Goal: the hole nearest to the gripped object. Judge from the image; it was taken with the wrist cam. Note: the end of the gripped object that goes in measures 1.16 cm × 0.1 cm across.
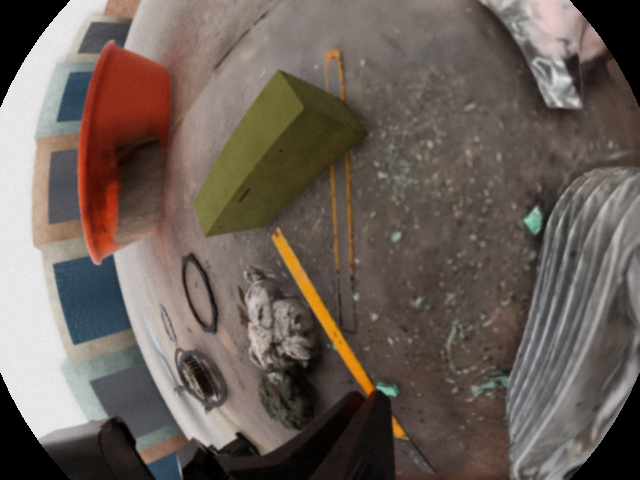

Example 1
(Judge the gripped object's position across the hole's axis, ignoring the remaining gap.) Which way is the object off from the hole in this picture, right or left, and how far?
Right, 7.6 mm
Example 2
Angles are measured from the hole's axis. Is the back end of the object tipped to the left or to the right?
right
